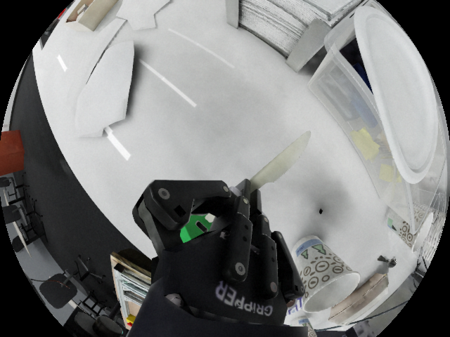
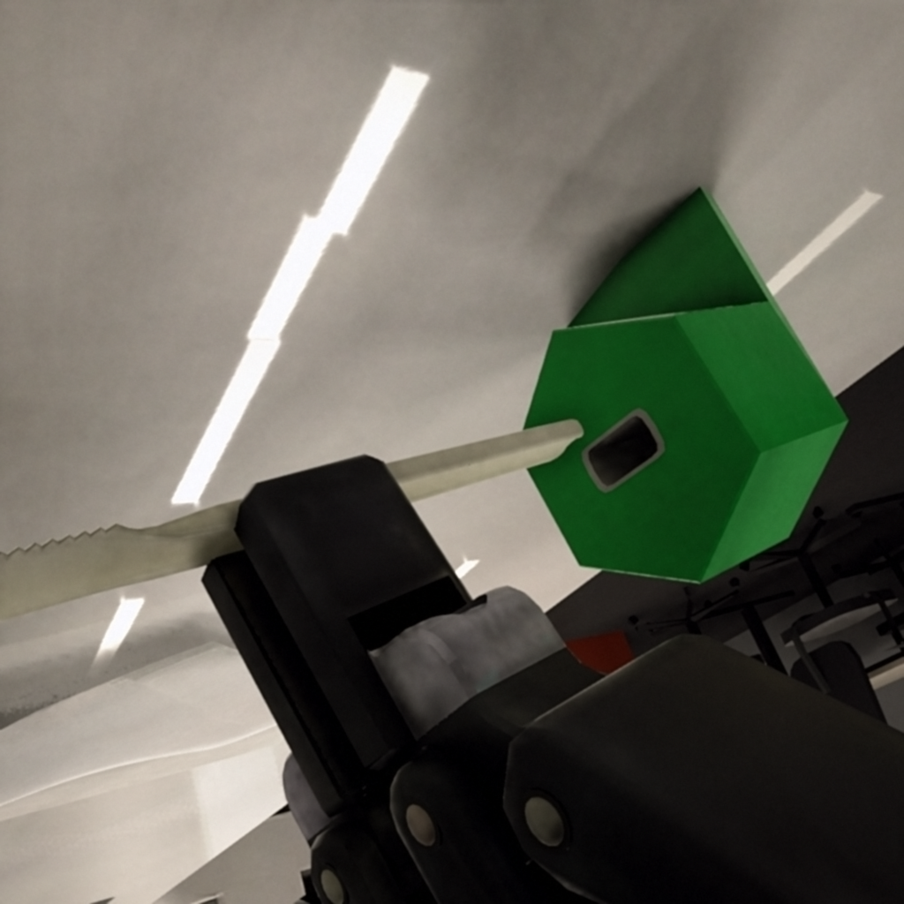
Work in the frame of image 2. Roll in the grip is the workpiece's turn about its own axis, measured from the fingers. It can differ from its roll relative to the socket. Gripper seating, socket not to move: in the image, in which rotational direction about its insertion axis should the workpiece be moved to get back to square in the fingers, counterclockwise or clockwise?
Counterclockwise

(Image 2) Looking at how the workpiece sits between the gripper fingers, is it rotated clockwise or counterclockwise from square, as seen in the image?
Clockwise

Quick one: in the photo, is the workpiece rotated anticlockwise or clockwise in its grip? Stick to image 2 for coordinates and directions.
It's rotated clockwise in its grip.

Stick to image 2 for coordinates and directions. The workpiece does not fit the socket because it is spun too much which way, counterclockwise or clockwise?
counterclockwise

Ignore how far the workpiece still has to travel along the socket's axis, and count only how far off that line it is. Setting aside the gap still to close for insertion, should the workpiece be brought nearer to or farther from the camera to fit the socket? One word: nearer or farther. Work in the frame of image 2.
nearer

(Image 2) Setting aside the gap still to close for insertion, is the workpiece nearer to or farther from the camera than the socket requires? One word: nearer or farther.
farther

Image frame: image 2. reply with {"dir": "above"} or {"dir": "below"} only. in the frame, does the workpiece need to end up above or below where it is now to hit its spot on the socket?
{"dir": "below"}

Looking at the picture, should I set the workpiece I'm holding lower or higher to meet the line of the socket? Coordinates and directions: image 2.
lower

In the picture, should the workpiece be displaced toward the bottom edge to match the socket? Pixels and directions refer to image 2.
Yes
